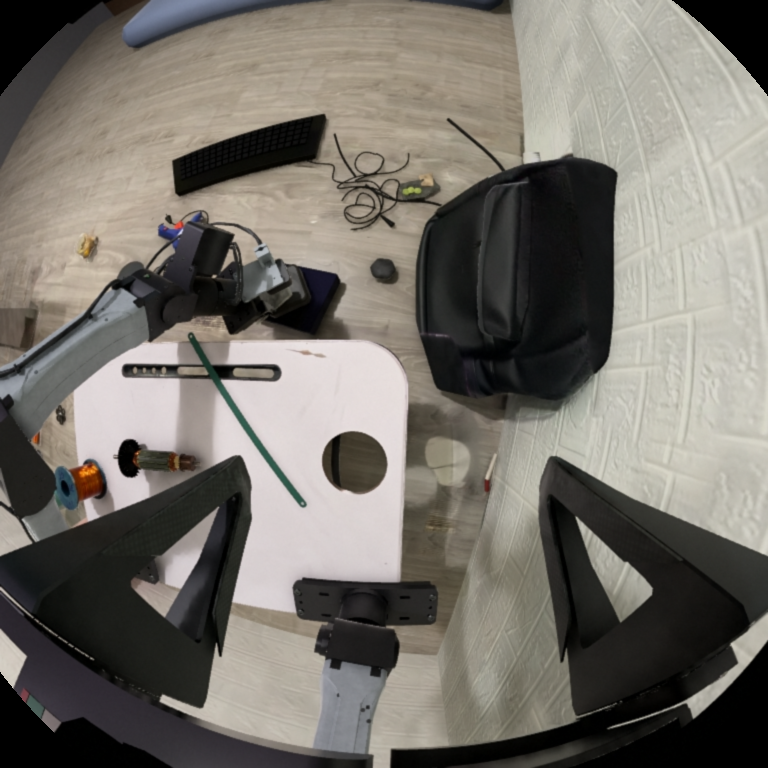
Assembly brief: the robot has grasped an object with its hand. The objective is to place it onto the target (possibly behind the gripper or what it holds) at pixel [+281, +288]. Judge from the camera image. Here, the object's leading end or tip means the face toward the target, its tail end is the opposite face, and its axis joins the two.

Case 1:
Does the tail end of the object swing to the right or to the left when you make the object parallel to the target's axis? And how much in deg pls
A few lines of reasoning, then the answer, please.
Leading end at [269, 298]
10 mm back along its center line: [265, 298]
If it were straight, that would be at [267, 297]
The difference has a component of 1.8 px to the left
At about 0.51 px/mm, that's 1.8 / 0.51 = 3.5 mm
Its tail end leans asin(3.5 / 10) = 20° that way, so its leading end points to the right
=> right, 20 degrees
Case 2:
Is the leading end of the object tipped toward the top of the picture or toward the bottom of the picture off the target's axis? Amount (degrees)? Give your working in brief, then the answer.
Leading end at [269, 298]
10 mm back along its center line: [265, 298]
If it were straight, that would be at [267, 297]
The difference has a component of 1.2 px toward the bottom of the picture
At about 0.54 px/mm, that's 1.2 / 0.54 = 2.2 mm
Its tail end leans asin(2.2 / 10) = 13° that way, so its leading end points toward the top of the picture
=> up, 13 degrees
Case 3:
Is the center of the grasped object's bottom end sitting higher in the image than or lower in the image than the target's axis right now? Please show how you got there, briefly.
Leading end at [269, 298], target at [281, 288]
Gap along the axis ≈ 33.2 mm
Pushed straight on, it lands at [275, 302]
Its miss has a component of 13.8 px toward the bottom of the picture
Scale that way ≈ 0.51 px/mm
Offset = 13.8 / 0.51 = 27.1 mm
=> lower
